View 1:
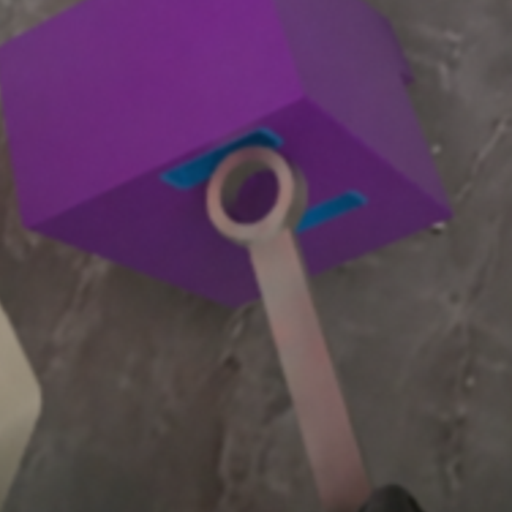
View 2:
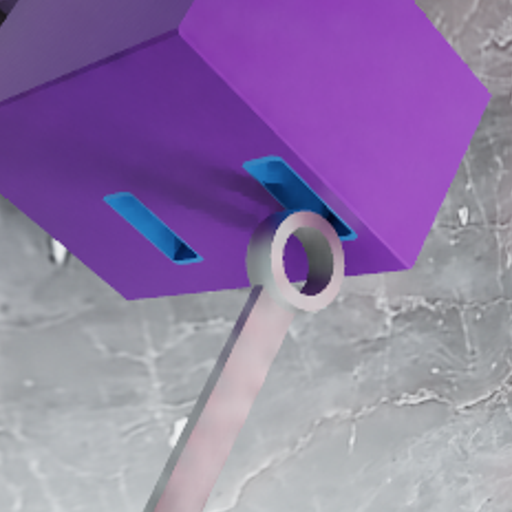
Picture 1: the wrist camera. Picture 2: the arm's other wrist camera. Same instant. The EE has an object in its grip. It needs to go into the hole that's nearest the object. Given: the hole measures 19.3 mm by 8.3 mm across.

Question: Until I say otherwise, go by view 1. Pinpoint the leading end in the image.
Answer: (243, 152)
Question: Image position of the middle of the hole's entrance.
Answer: (222, 159)
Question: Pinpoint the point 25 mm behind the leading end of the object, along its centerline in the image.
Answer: (284, 287)
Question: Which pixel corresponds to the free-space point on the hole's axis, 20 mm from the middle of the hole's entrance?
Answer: (251, 265)
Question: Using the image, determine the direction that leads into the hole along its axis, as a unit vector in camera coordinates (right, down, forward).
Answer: [-0.24, -0.82, 0.52]
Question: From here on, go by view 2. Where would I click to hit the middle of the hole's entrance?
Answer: (300, 201)
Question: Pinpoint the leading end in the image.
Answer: (315, 220)
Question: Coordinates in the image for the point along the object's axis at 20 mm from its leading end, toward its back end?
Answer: (267, 321)
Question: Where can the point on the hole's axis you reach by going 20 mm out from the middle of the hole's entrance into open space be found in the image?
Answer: (249, 300)
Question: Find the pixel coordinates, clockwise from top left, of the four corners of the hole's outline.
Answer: (245, 167), (279, 159), (354, 234), (319, 239)
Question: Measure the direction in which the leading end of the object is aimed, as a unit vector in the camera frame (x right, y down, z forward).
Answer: [0.43, -0.83, 0.37]
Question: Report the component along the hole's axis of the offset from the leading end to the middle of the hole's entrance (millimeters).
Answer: 1
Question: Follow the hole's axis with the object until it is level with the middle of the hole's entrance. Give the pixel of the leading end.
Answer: (317, 217)
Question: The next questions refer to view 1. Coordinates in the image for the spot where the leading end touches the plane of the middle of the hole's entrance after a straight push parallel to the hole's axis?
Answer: (242, 149)
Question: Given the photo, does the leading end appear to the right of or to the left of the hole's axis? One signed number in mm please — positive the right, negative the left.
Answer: 4
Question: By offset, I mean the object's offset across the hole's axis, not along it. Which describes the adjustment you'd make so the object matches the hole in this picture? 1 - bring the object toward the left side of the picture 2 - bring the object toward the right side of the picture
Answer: 1
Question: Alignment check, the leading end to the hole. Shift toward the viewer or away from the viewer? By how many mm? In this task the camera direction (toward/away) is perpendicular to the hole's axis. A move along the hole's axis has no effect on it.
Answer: 2 mm away
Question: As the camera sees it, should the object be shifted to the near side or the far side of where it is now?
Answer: the far side
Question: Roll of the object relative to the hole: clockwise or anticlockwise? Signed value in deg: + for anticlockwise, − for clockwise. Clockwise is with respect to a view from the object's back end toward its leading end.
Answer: 0
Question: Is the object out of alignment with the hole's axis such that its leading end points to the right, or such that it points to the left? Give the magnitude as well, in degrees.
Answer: 1° left
